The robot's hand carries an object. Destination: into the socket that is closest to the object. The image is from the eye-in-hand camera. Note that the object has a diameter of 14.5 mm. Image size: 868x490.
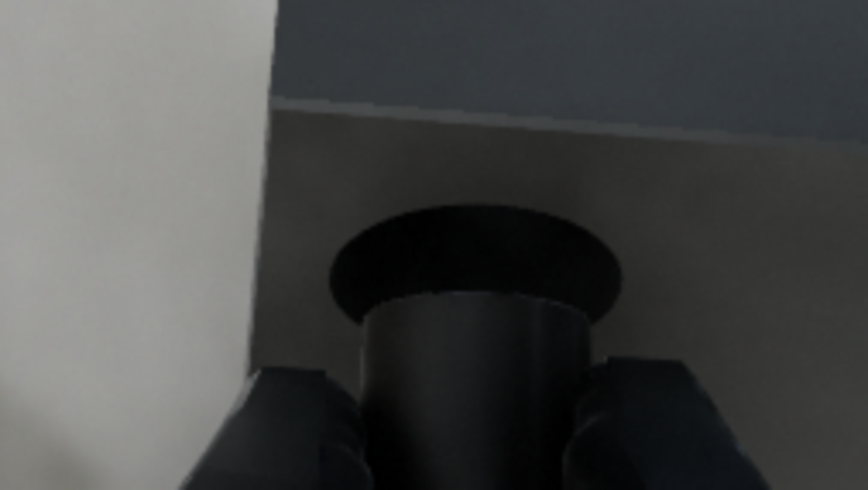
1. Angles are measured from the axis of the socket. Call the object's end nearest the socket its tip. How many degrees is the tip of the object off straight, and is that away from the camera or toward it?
14°, toward the camera

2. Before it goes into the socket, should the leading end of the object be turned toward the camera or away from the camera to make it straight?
away

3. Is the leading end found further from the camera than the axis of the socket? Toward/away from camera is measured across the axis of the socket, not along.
no

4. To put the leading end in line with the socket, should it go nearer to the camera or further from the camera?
further
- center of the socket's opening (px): (475, 283)
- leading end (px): (477, 321)
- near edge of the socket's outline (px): (476, 203)
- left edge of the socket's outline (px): (329, 283)
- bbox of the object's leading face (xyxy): [363, 289, 591, 350]
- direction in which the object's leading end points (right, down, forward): [0.01, -0.88, 0.48]
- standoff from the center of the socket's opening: 4 mm
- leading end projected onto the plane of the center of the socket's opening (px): (477, 268)
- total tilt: 14°
